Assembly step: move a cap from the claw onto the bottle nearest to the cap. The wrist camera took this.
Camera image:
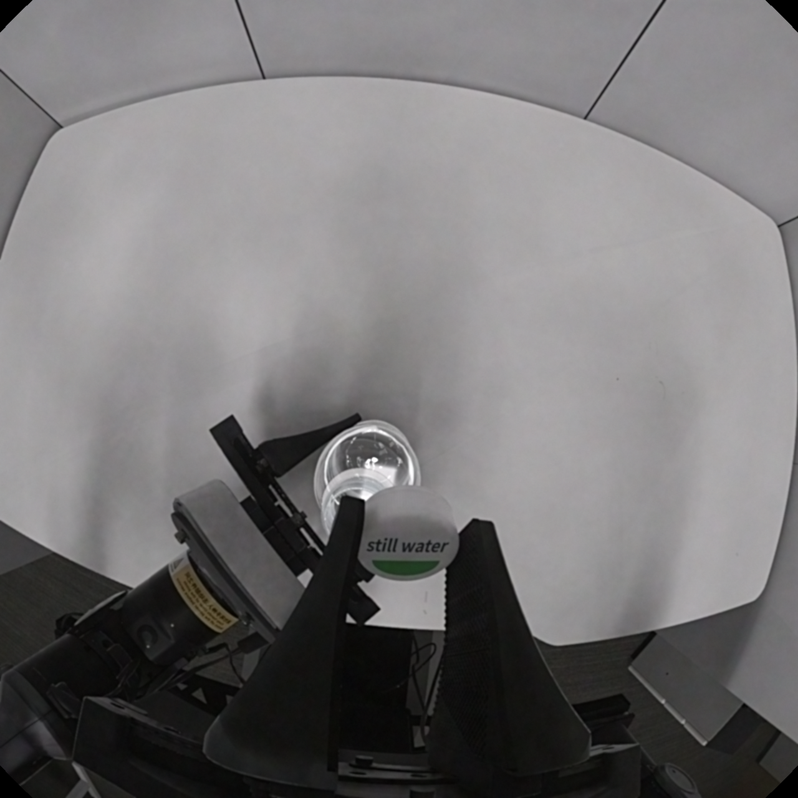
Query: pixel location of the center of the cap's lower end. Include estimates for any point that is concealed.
(405, 523)
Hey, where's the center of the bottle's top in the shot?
(357, 519)
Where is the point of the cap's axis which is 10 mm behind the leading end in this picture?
(407, 545)
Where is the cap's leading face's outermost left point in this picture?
(355, 521)
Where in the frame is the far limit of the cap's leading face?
(400, 556)
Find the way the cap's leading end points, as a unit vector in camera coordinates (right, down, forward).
[-0.04, -0.40, 0.92]
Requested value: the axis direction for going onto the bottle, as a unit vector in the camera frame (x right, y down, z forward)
[-0.03, 0.03, 1.00]
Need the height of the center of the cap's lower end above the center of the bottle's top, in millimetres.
14.8 mm
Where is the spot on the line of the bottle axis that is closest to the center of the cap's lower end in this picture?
(353, 532)
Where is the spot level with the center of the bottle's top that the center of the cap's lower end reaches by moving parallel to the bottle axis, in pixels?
(403, 511)
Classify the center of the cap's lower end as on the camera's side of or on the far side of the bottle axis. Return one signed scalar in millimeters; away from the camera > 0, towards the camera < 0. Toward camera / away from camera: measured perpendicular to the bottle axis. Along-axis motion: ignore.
-4.3
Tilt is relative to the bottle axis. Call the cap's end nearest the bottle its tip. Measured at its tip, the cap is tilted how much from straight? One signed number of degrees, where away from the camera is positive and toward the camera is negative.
-25°
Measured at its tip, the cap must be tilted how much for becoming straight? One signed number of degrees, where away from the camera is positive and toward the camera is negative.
+25°
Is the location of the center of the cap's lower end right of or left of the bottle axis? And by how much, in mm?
Right, 16.3 mm
